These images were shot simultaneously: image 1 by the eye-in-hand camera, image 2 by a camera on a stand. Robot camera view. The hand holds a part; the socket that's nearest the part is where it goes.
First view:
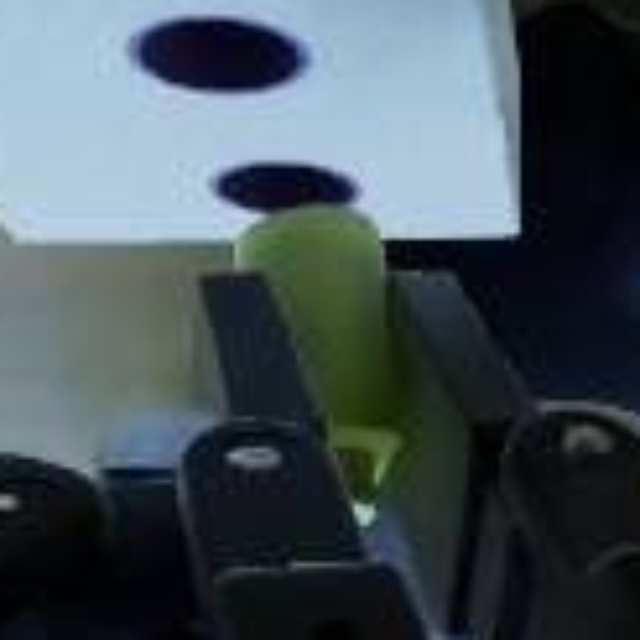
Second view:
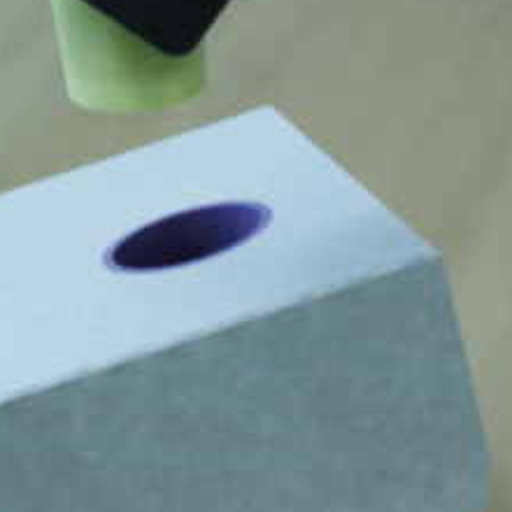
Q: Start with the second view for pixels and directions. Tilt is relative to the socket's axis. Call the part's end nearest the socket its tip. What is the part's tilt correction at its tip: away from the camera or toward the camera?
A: The tip needs 9° toward the camera.
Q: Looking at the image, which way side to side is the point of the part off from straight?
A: Left
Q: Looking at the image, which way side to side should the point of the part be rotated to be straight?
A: Right
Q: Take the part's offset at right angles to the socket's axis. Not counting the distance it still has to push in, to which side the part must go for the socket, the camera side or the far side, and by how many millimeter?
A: To the far side, 11 mm.
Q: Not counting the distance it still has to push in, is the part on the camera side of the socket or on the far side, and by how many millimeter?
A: On the camera side, 11 mm.
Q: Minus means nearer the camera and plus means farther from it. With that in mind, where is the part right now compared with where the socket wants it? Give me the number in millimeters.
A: -11 mm
